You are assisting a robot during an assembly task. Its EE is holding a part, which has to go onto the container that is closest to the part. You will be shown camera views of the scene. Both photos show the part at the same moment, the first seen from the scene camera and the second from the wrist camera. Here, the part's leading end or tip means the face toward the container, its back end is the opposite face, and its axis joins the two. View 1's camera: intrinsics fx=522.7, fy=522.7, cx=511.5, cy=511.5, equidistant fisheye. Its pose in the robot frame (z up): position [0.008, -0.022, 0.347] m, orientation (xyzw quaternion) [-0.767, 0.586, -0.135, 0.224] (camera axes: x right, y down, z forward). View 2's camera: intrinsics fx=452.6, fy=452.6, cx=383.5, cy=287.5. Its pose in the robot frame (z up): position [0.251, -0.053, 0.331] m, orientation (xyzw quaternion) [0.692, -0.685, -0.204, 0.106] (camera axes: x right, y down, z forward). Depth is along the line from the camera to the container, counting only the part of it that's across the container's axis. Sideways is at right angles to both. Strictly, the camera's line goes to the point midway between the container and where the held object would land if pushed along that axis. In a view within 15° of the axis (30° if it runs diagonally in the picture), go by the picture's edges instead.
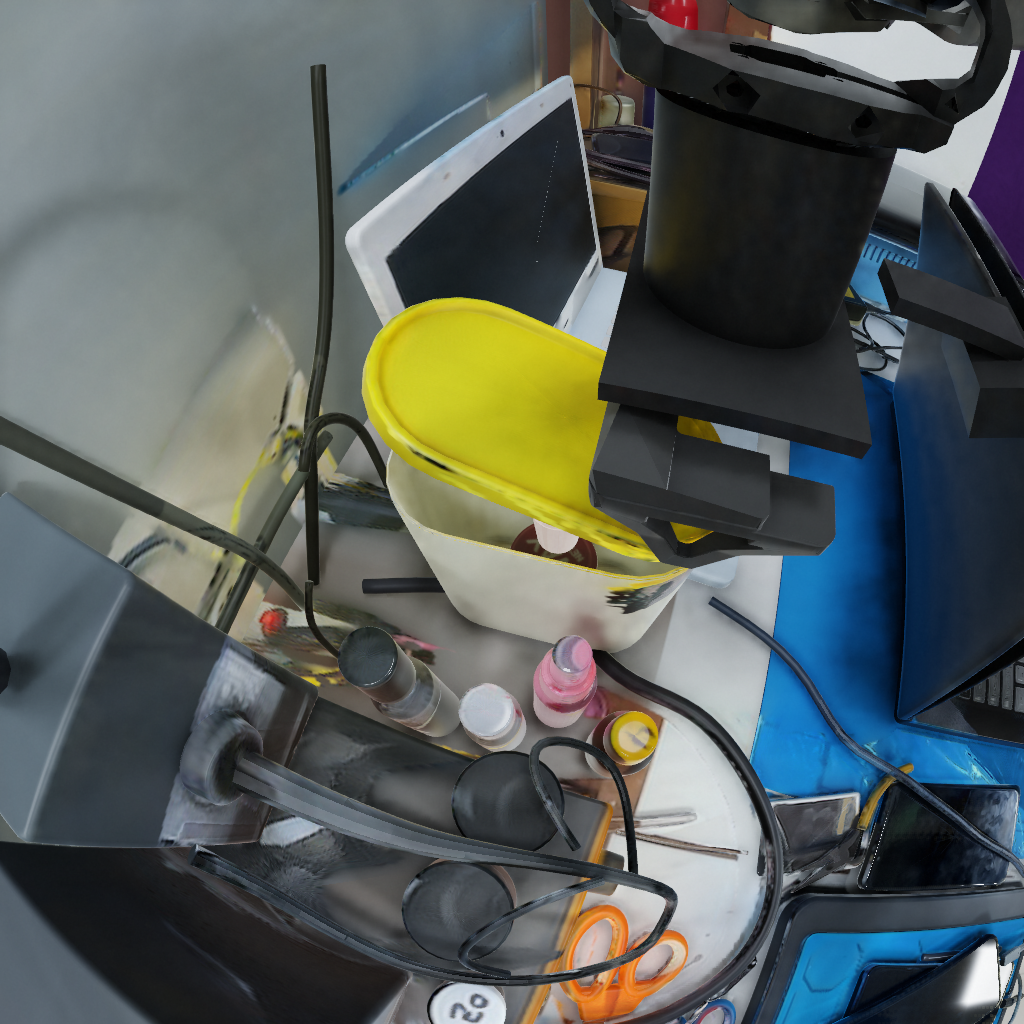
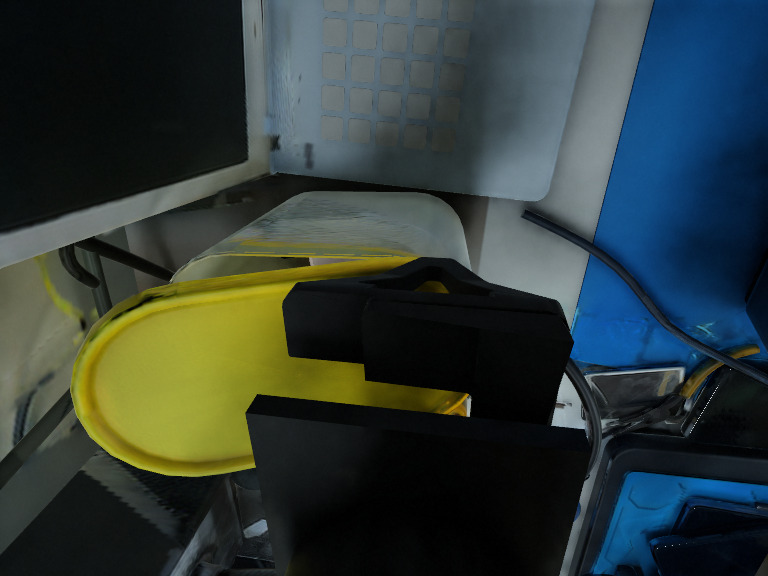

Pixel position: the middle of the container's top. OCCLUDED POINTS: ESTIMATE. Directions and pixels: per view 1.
x=551, y=478
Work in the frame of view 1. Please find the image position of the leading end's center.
x=558, y=427
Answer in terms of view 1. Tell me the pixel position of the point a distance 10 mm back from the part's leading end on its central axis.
x=567, y=414
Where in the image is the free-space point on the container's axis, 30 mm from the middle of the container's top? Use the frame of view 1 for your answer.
x=551, y=438
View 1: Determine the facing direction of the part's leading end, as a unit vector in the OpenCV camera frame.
[-0.30, 0.37, 0.88]
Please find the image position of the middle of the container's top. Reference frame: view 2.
x=317, y=332
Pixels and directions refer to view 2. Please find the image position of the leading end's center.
x=299, y=363
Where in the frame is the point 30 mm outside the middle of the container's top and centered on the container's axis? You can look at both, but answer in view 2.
x=298, y=368
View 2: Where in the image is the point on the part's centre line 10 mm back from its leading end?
x=301, y=377
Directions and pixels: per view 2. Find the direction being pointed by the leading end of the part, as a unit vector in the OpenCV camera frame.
[-0.24, -0.43, 0.87]
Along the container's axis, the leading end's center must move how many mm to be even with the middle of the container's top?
32.4 mm
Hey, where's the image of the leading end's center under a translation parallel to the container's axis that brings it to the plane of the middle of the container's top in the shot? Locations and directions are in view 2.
x=319, y=325
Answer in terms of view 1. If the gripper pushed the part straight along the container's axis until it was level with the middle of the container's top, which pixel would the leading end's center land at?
x=556, y=471
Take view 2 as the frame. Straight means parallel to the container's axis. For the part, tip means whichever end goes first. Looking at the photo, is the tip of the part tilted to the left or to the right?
To the left.
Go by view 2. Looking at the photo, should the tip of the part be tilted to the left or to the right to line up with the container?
To the right.
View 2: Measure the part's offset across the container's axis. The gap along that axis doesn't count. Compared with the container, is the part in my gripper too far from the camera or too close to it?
It's too close to the camera.
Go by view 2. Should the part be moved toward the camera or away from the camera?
away from the camera
